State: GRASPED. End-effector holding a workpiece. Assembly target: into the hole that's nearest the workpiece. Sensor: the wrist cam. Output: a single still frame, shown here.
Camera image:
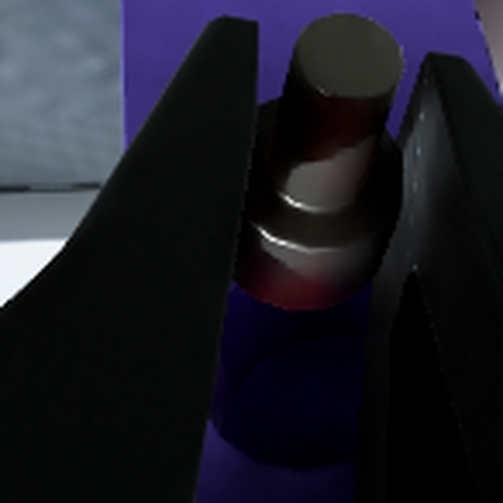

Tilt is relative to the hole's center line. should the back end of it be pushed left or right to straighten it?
left
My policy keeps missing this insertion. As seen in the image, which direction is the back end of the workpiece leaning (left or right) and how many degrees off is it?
Right, 15.2 degrees
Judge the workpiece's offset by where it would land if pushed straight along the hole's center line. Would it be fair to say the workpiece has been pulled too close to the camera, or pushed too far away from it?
pushed
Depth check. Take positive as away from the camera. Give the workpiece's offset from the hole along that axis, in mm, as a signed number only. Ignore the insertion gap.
+1.8
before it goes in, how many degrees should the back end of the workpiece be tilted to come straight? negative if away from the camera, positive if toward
-5.4°
